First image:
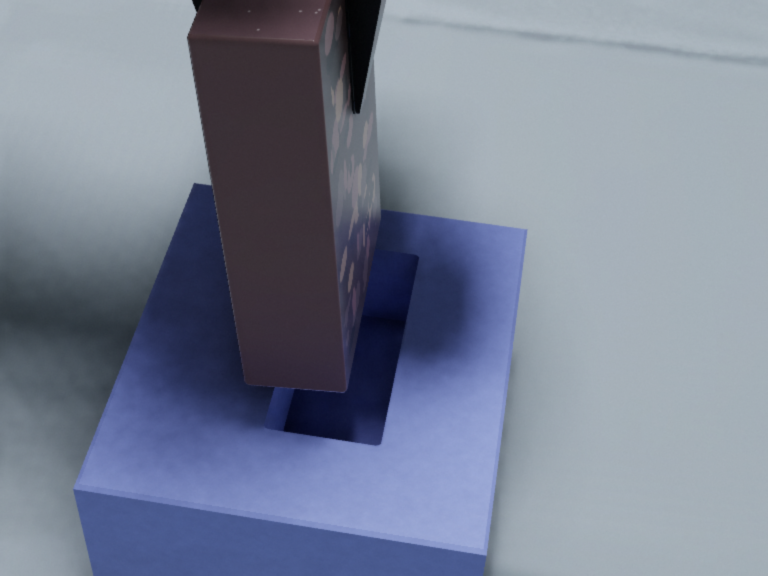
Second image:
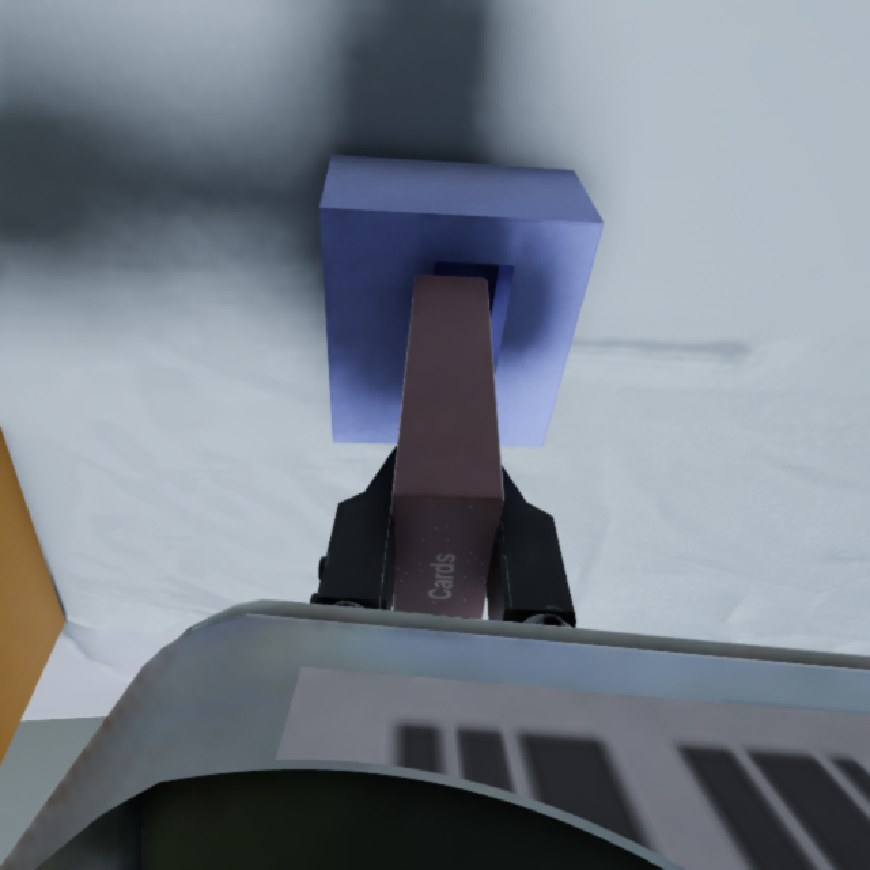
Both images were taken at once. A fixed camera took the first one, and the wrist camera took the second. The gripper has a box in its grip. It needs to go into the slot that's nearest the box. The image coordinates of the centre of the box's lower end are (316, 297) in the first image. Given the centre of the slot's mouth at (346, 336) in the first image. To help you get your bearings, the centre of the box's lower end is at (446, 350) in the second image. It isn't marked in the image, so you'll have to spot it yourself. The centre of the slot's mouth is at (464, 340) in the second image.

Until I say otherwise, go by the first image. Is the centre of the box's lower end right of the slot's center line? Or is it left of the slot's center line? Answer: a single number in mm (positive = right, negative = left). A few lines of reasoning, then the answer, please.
Leading end at (316, 297), slot at (346, 336)
Gap along the axis ≈ 9.3 mm
Pushed straight in, it lands at (316, 324)
Its miss has a component of 29.5 px left
Scale that way ≈ 4.35 px/mm
Offset = 29.5 / 4.35 = 6.8 mm
Final answer: -6.8
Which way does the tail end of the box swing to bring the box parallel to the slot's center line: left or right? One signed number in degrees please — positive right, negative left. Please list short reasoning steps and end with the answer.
Leading end at (316, 297)
50 mm back along its center line: (299, 122)
If it were straight, that would be at (317, 125)
The difference has a component of 17.5 px left
At about 5.05 px/mm, that's 17.5 / 5.05 = 3.5 mm
Its tail end leans asin(3.5 / 50) = 4° that way, so its leading end points right
Final answer: +4
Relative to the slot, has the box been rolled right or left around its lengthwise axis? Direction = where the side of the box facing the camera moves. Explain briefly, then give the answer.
Across its leading end, its midline runs from (269, 293) to (365, 300)
Matched to the slot, that would run from (269, 292) to (365, 301)
So it's rolled about 2° right
Final answer: Right
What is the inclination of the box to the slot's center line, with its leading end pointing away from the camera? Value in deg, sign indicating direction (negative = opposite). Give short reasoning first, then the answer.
If it were straight, the box would be seen about 43° from end-on
It's seen about 44° from end-on
Its tail end leans 44 - 43 = 1° away from the camera, so its leading end points towards the camera
Final answer: -1
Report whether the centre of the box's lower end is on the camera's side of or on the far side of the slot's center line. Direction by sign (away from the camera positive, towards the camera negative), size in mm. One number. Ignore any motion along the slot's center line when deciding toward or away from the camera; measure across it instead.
+3.5
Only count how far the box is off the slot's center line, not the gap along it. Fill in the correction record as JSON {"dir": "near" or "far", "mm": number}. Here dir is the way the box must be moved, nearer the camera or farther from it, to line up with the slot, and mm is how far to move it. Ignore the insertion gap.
{"dir": "near", "mm": 3.5}
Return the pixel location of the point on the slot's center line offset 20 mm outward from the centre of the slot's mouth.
(347, 275)
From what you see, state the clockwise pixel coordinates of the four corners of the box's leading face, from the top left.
(290, 211), (381, 217), (346, 394), (244, 386)
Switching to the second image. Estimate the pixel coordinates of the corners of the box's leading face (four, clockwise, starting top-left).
(414, 273), (487, 277), (472, 414), (411, 411)
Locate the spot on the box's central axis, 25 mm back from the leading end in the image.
(445, 397)
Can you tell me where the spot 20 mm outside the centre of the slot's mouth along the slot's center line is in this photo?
(469, 376)
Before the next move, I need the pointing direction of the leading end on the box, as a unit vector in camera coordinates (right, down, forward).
[0.03, -0.68, 0.73]
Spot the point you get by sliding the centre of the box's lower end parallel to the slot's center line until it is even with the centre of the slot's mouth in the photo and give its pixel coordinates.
(444, 334)
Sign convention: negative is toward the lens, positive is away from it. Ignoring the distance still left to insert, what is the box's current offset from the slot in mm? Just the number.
-3.6
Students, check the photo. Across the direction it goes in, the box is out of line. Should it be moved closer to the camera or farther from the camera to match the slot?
Farther
